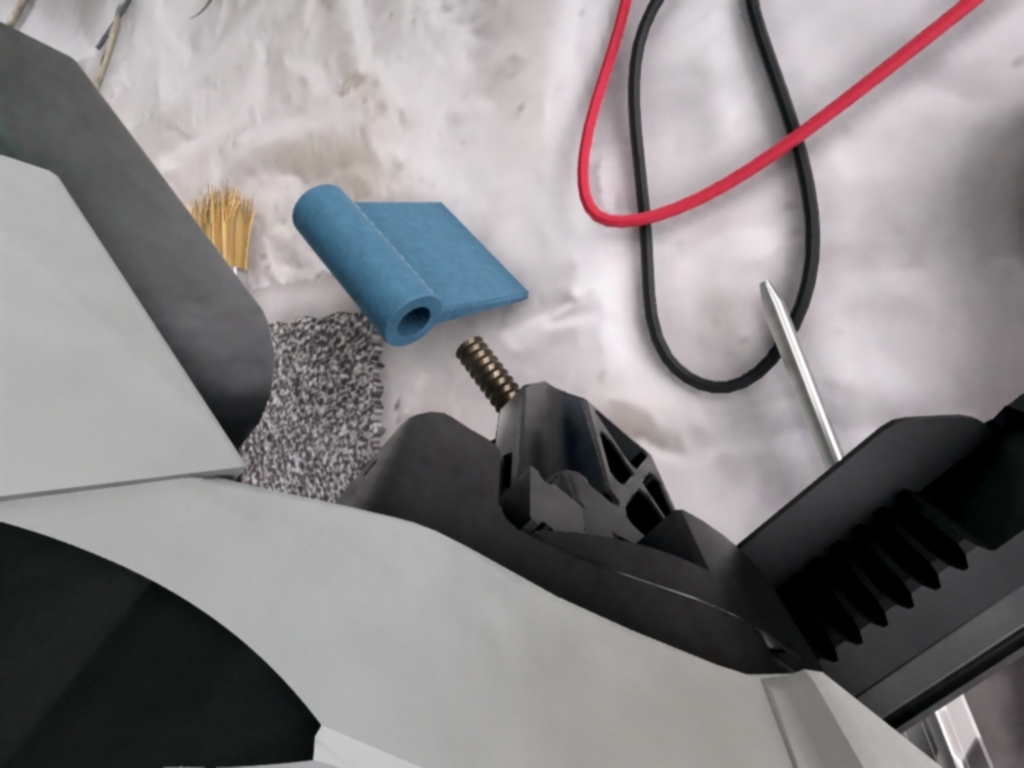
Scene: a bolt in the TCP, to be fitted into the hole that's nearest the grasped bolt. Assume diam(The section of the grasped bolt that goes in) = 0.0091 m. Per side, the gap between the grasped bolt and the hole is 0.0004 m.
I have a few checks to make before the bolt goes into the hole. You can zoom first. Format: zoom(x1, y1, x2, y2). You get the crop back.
zoom(350, 280, 550, 480)
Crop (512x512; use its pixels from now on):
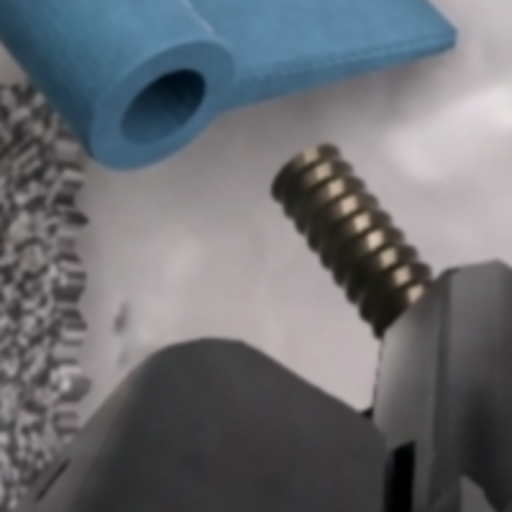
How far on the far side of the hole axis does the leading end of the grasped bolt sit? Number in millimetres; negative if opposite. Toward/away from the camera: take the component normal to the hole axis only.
5.0
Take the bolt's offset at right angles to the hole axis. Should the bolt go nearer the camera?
Yes
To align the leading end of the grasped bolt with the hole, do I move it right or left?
Left
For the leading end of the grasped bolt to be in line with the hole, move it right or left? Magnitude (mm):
6.5 mm left
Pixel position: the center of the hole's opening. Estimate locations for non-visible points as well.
(164, 107)
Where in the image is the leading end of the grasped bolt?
(306, 174)
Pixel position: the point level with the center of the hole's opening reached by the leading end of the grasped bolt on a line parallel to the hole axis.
(229, 86)
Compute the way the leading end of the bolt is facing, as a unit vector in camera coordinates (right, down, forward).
[-0.55, -0.72, 0.43]
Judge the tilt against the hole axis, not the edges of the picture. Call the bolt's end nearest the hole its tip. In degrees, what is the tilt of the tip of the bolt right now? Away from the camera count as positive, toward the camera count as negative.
+5°
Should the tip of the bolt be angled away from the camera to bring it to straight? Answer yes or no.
no
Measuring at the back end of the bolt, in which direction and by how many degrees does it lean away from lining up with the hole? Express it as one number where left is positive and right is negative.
+4°
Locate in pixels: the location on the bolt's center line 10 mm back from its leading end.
(360, 245)
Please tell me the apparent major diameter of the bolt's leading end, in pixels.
83
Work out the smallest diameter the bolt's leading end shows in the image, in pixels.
43
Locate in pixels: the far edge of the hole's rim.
(181, 127)
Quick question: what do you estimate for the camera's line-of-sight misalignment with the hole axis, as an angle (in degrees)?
58
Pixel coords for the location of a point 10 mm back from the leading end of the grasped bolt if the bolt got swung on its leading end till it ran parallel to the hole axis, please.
(367, 244)
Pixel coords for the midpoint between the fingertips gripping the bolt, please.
(472, 366)
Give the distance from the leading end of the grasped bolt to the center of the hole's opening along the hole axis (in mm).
13.5
